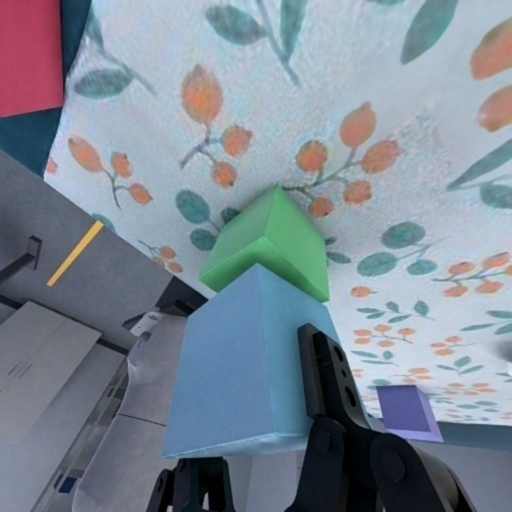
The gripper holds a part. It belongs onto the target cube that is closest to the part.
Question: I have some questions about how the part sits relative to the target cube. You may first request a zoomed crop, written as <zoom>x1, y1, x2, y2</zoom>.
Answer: <zoom>120, 170, 430, 480</zoom>
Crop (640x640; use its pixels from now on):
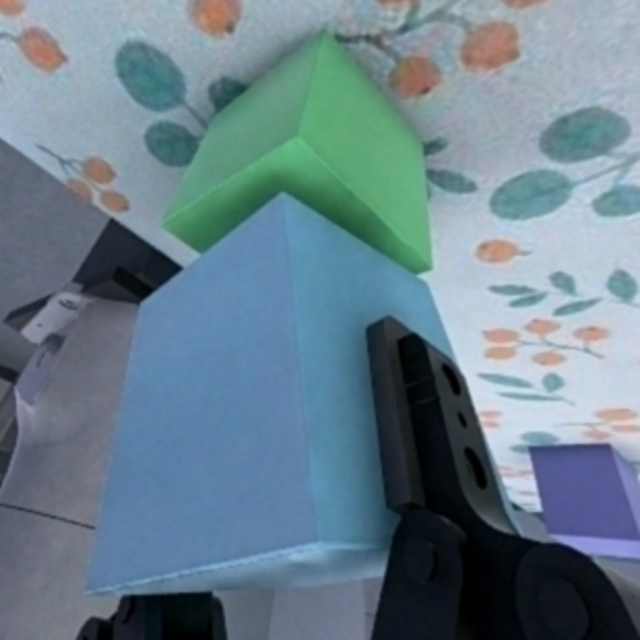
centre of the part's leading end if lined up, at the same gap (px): (284, 280)
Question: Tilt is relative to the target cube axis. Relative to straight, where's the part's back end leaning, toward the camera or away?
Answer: It's leaning toward the camera.
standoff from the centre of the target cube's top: 13.3 mm
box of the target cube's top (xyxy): [155, 135, 436, 316]
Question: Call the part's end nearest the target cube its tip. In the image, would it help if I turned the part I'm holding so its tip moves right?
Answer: Yes
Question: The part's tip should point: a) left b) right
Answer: b
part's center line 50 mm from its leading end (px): (301, 466)
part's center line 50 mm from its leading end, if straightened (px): (252, 464)
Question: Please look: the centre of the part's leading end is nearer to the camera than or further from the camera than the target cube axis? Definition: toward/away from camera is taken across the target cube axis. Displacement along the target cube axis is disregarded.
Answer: further
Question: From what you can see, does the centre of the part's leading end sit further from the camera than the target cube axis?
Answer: yes
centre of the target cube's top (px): (290, 247)
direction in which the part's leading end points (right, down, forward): [-0.07, -0.68, 0.73]
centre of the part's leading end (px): (286, 292)
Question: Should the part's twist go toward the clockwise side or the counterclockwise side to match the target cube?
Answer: clockwise
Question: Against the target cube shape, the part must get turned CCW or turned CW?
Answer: CW
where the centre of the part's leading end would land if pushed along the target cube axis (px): (292, 259)
